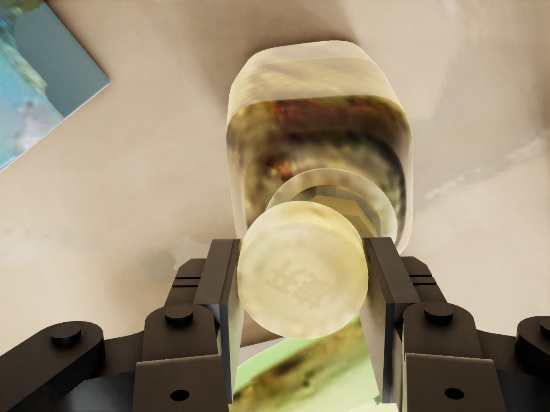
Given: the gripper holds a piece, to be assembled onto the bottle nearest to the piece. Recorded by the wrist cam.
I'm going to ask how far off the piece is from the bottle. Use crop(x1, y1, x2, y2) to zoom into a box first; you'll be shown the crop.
crop(200, 150, 440, 390)
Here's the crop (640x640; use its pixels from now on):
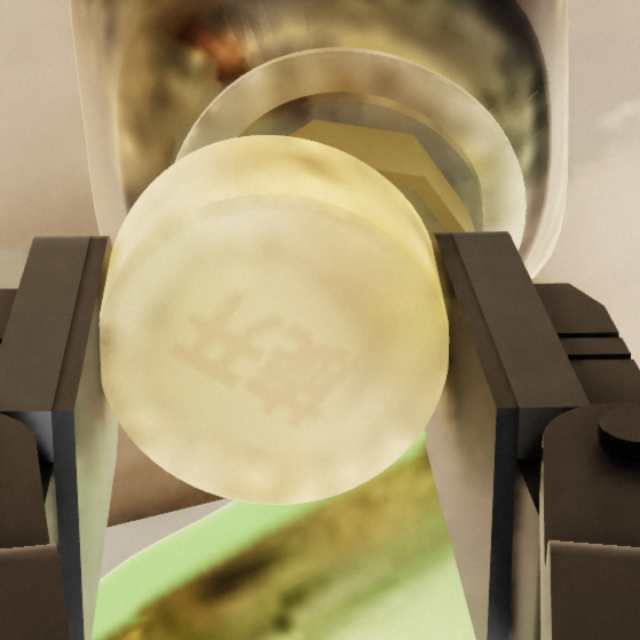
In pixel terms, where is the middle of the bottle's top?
(348, 283)
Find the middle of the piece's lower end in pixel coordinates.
(271, 285)
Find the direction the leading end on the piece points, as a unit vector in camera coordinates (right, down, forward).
[-0.01, -0.31, 0.95]
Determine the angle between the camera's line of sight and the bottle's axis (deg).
27°
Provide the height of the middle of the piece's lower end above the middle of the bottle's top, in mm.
2 mm
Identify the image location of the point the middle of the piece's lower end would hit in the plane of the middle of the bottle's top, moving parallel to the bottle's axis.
(270, 275)
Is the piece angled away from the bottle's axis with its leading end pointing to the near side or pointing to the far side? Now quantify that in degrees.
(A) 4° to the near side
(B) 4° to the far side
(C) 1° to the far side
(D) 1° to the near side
B
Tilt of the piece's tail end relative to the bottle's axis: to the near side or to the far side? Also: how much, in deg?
Near side, 4°
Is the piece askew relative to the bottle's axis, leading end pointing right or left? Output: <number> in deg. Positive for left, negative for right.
+2
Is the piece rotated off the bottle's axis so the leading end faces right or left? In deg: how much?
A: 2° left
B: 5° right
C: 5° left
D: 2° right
A
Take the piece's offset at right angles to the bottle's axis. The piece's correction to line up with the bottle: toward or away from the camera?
Away
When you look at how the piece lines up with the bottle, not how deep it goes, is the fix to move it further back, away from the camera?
Yes
